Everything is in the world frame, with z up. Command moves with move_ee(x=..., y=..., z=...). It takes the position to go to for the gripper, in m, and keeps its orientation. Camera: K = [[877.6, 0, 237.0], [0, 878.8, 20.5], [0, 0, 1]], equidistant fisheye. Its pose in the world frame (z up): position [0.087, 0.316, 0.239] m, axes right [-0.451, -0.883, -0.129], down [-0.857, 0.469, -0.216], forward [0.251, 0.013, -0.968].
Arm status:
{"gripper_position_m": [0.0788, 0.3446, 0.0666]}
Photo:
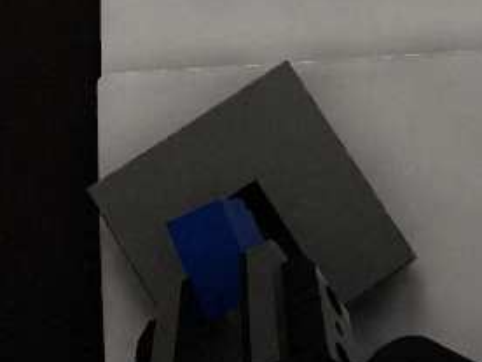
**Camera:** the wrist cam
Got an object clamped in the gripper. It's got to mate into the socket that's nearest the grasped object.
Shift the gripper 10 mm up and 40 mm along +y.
move_ee(x=0.0788, y=0.3846, z=0.0766)
